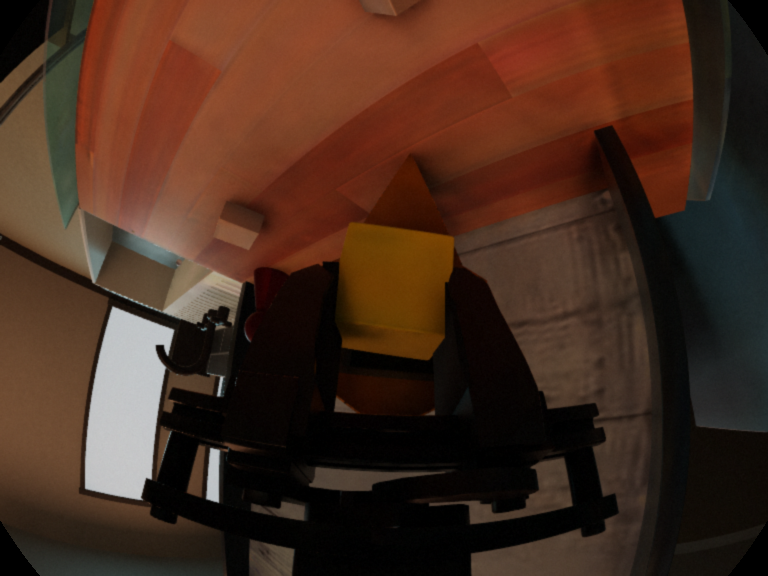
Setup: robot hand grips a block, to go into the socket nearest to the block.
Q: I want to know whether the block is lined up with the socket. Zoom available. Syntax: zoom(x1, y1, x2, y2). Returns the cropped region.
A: zoom(300, 210, 500, 410)
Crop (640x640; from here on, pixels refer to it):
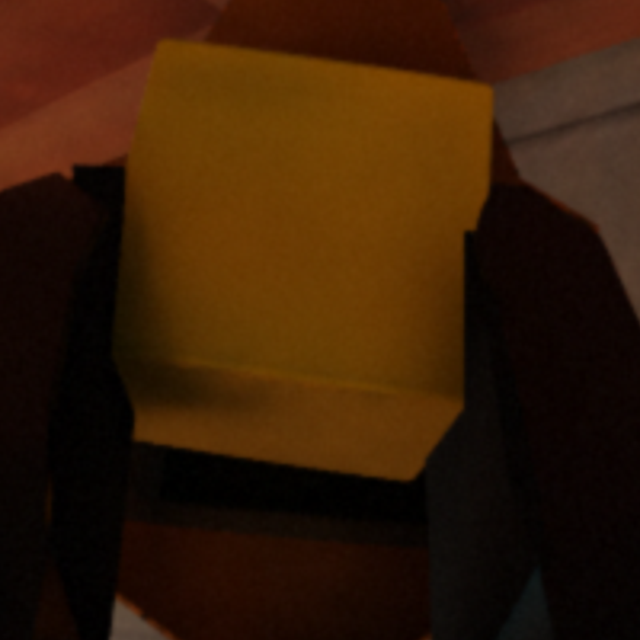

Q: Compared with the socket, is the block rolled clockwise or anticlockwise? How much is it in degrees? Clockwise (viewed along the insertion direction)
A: 3 degrees clockwise

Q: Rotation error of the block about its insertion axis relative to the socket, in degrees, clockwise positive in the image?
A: +3

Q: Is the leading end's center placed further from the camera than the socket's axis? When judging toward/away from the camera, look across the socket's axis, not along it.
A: Yes

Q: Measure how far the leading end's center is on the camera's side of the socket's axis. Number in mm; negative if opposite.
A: -2.3

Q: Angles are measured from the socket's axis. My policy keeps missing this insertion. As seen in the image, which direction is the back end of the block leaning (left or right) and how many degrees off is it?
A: Right, 4 degrees

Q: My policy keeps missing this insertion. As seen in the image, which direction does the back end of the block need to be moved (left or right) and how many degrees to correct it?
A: Left, 4 degrees

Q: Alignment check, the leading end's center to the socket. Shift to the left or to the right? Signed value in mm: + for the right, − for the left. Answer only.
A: 1.6

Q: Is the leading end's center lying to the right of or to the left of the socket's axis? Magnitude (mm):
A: 1.6 mm left
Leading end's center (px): (289, 329)
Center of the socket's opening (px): (307, 359)
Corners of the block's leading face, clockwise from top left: (177, 188), (439, 227), (413, 483), (124, 439)
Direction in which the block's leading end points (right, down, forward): [-0.02, 0.41, 0.91]
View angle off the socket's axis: 17 degrees
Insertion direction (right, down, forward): [0.05, 0.40, 0.91]
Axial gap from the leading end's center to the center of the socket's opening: 3.6 mm
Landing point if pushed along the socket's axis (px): (290, 340)
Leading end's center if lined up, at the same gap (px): (306, 348)
